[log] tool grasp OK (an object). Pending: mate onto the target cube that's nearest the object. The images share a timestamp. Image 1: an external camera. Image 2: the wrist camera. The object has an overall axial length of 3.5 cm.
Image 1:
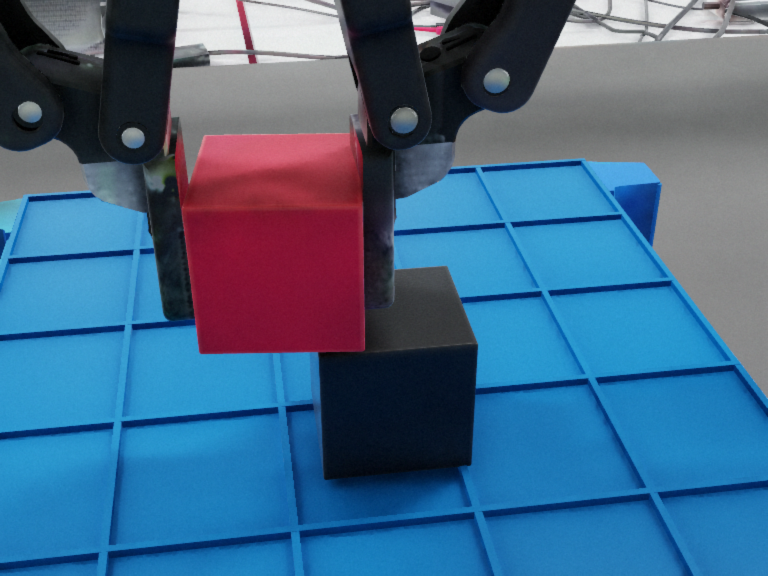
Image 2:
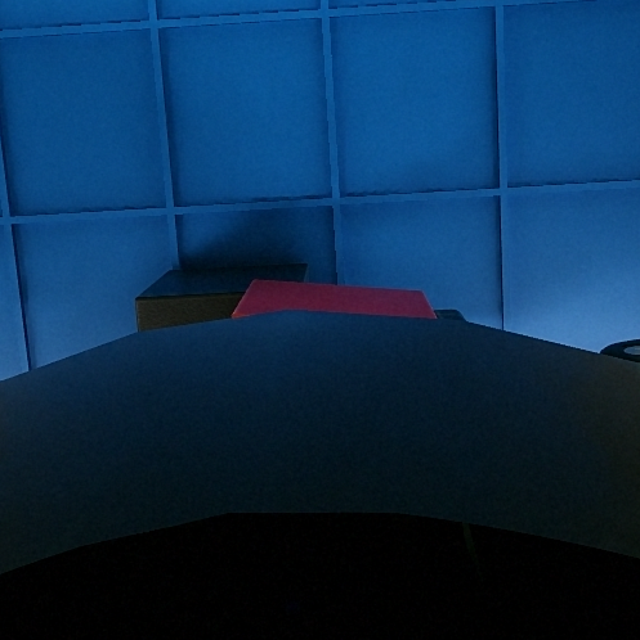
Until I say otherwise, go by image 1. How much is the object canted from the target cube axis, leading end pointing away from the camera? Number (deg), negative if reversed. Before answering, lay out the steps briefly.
If it were straight, the object would be seen about 58° from end-on
It's seen about 57° from end-on
Its back end leans 58 - 57 = 1° toward the camera, so its leading end points away from the camera
Answer: 1
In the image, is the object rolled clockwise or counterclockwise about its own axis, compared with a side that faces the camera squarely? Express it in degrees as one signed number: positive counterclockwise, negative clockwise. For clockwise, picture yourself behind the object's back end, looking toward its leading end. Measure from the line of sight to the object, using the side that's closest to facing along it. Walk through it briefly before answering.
Across its leading end, its midline runs from (208,309) to (364,307)
Square to the camera, that would run from (208,313) to (364,303)
So it's rolled about 5° clockwise
Answer: -5
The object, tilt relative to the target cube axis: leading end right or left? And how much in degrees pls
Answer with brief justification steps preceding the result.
Leading end at (286,308)
30 mm back along its center line: (279,188)
If it were straight, that would be at (279,187)
The difference has a component of 0.5 px left
At about 4.78 px/mm, that's 0.5 / 4.78 = 0.1 mm
Its back end leans asin(0.1 / 30) = 0° that way
Answer: 0°
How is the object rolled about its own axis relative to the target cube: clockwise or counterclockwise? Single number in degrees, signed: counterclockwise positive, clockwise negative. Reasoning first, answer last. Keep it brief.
Across its leading end, its midline runs from (208,309) to (364,307)
Matched to the target cube, that would run from (208,315) to (363,302)
So it's rolled about 7° clockwise
Answer: -7
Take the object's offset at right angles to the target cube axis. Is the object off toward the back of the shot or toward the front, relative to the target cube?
Toward the front
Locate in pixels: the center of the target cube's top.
(387,307)
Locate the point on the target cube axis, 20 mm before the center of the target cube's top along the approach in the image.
(387,230)
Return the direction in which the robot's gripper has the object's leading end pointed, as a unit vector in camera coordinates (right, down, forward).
[0.00, 0.85, 0.53]
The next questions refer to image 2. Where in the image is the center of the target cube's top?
(223,374)
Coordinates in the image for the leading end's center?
(332,367)
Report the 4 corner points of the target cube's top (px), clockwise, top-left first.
(132,297), (301,288), (311,450), (148,457)
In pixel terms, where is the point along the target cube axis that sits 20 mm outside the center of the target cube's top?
(208,405)
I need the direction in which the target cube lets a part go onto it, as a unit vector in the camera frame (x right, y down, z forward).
[0.02, -0.17, 0.99]
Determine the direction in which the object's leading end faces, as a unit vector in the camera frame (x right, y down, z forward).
[0.02, -0.15, 0.99]
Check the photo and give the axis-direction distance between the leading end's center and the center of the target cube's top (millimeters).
2.6 mm
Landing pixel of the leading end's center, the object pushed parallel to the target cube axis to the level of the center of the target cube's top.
(332,363)
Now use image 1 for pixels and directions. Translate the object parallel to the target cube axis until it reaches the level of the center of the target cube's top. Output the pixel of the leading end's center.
(287,318)
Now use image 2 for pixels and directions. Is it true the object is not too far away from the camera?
Yes
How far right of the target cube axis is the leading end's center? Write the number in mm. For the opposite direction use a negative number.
21.6
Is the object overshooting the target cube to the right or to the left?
right
